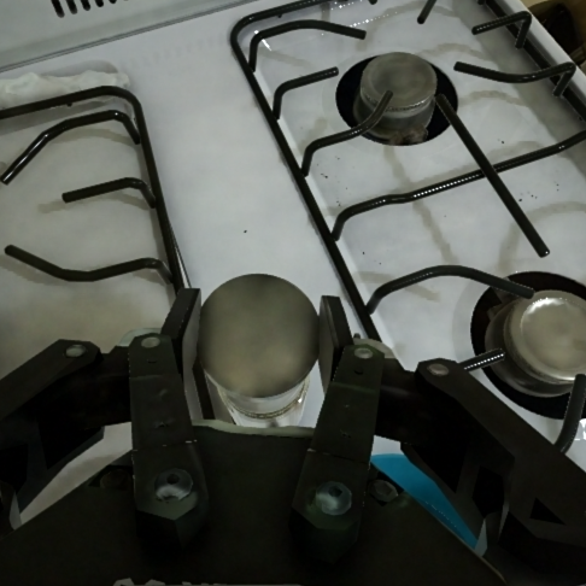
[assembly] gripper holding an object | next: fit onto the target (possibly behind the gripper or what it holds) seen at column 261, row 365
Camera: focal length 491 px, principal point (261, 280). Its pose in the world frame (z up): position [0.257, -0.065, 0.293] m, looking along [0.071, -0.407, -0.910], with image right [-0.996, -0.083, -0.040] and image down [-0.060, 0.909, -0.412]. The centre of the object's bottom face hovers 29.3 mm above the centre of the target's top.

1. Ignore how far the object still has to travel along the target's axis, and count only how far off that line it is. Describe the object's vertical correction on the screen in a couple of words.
Move it down

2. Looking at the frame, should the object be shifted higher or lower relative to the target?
Lower

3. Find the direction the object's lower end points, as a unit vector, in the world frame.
[0.08, -0.06, -1.00]

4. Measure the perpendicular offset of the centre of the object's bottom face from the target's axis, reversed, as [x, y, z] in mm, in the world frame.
[-0.4, 1.5, 0.0]

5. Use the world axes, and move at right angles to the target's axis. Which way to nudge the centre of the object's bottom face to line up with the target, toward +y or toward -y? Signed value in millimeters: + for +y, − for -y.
1.5

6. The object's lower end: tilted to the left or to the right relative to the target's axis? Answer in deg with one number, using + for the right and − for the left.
-4

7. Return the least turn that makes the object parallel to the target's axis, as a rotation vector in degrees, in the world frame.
[3, 5, 0]
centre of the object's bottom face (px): (257, 341)
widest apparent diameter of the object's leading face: 119 px
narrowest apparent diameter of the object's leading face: 116 px
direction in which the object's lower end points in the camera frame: [-0.04, 0.35, 0.93]
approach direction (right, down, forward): [0.04, 0.41, 0.91]
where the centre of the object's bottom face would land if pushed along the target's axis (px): (260, 361)
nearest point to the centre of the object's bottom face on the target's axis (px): (258, 345)
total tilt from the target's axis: 6 degrees
